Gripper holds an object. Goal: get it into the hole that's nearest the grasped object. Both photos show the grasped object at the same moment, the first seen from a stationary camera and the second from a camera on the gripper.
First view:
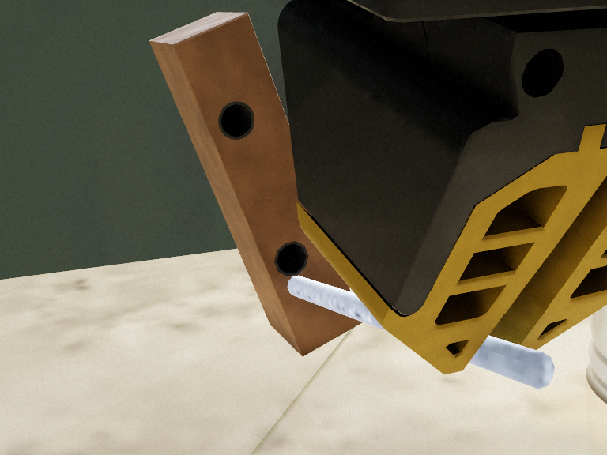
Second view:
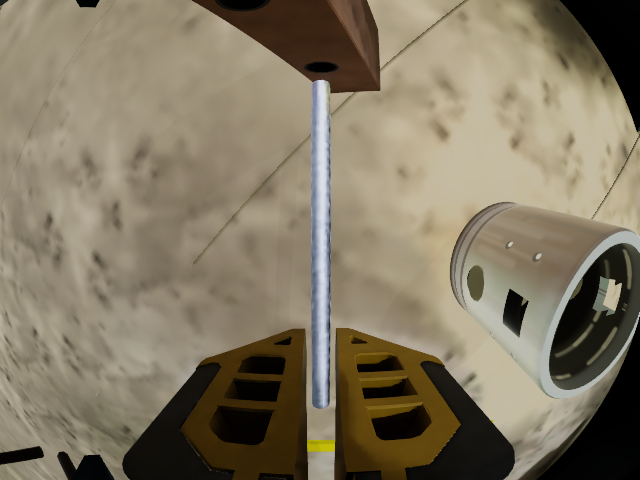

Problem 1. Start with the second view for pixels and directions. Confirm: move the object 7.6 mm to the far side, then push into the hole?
Not yet. That move goes the wrong way. Swing the object's tail end 11 degrees to the far side, pivoting on its leading end. Move the object 7.6 mm to the near side. Then push it straight in.
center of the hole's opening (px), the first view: [291, 258]
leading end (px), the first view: [296, 285]
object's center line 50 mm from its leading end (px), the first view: [373, 312]
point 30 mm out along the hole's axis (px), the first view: [334, 290]
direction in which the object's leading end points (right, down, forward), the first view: [-0.38, -0.06, 0.92]
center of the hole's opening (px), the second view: [321, 67]
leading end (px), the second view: [320, 83]
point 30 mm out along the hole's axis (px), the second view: [321, 158]
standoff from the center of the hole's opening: 3.1 mm
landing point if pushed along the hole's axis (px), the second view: [320, 74]
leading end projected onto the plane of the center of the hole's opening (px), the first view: [292, 282]
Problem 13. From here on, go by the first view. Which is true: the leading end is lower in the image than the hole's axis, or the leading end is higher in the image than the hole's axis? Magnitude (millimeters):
lower, 7.6 mm
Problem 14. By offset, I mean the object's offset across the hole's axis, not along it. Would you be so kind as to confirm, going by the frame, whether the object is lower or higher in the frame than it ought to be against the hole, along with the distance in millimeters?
Lower, 7.6 mm
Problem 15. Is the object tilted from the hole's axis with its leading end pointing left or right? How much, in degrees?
0 degrees
